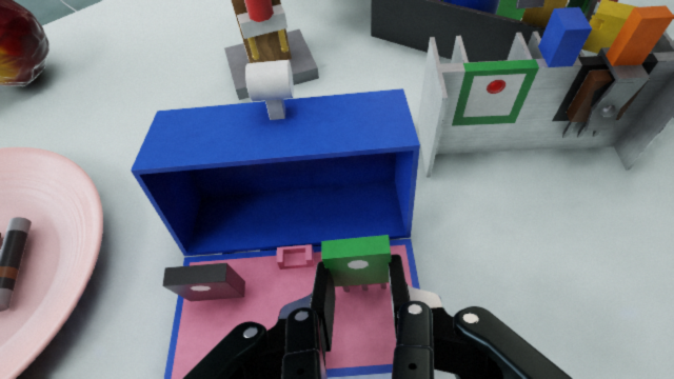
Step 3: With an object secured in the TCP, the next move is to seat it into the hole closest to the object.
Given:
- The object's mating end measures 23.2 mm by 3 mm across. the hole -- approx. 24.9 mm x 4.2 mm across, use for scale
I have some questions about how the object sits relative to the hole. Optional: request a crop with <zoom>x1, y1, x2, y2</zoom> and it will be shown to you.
<zoom>310, 230, 420, 340</zoom>
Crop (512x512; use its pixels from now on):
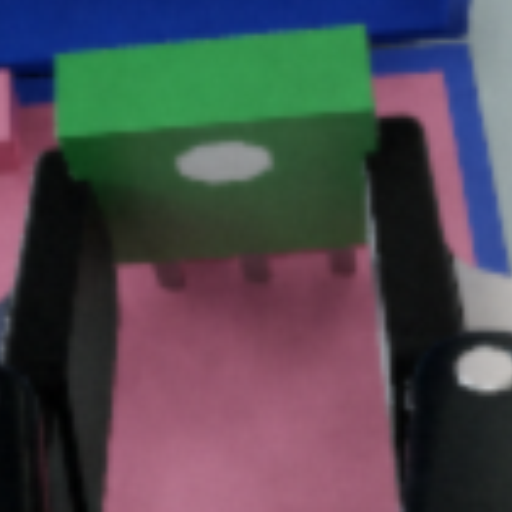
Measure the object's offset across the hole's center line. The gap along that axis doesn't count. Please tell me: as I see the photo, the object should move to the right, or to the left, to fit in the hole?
To the right
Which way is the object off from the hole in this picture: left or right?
left
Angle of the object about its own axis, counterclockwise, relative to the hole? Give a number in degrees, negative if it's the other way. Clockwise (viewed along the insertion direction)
-1.5
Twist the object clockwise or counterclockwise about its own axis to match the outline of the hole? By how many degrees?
1.5 degrees counterclockwise
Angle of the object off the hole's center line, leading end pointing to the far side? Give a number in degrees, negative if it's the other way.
-0.2
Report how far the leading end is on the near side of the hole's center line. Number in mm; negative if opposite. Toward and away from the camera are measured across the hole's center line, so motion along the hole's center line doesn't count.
5.7
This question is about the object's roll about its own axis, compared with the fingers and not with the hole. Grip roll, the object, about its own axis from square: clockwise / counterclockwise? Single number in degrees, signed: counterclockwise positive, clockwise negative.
0.6
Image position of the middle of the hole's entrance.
[287, 240]
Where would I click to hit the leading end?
[260, 280]
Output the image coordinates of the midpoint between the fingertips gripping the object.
[235, 203]
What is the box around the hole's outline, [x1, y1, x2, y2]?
[185, 217, 389, 264]
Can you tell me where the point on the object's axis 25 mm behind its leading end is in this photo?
[240, 199]
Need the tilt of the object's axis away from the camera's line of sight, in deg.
20.5
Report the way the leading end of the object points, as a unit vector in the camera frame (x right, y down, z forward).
[0.15, 0.56, 0.82]
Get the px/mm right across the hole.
8.3
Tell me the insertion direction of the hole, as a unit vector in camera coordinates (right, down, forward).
[0.06, 0.56, 0.83]
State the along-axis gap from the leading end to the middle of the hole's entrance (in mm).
1.4
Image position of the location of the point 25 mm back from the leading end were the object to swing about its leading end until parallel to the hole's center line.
[259, 200]
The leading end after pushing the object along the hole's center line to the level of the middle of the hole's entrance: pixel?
[260, 284]
